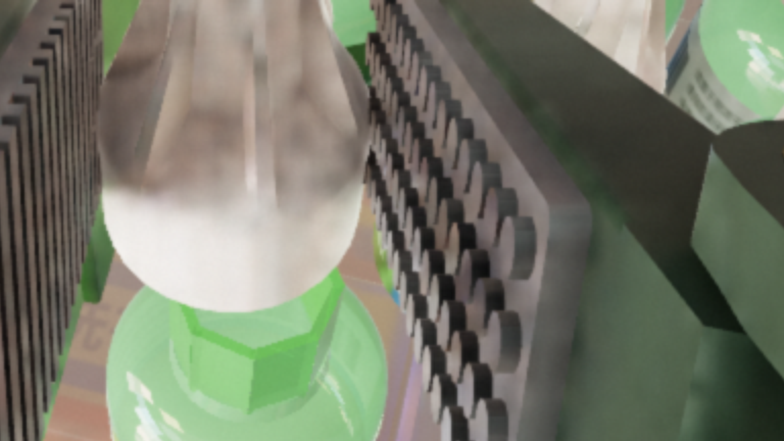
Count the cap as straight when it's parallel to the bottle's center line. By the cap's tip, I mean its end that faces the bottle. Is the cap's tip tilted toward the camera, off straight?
No.

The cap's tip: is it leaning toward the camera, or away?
away

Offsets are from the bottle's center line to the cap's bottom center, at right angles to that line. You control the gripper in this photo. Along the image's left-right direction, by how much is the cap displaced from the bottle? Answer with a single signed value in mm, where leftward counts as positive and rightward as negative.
+3.8 mm

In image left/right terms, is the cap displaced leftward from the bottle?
Yes

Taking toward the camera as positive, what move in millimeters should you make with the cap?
-3.0 mm

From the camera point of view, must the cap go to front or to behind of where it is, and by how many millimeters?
To behind, 3.0 mm
